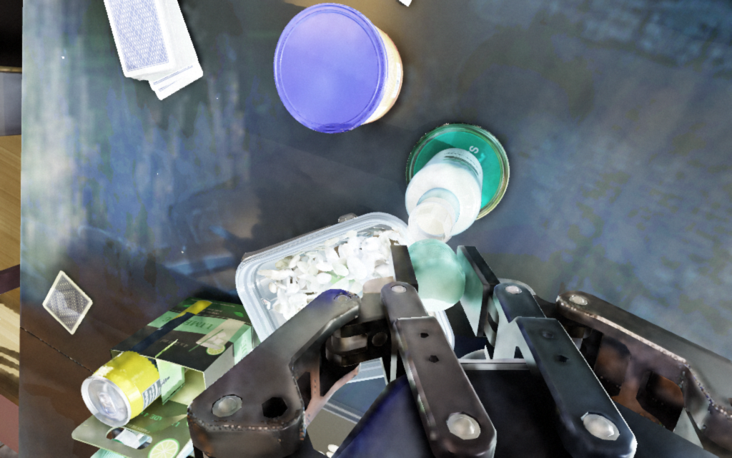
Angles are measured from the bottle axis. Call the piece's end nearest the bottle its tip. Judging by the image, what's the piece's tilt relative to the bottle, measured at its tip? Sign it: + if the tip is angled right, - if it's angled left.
-18°
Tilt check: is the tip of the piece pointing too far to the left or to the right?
left
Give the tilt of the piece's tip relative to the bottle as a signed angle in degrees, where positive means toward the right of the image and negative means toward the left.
-18°
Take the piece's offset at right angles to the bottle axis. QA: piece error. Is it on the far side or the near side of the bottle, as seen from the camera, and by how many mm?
Far side, 8.0 mm
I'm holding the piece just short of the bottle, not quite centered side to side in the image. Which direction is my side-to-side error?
Rightward.
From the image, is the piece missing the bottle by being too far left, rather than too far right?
No
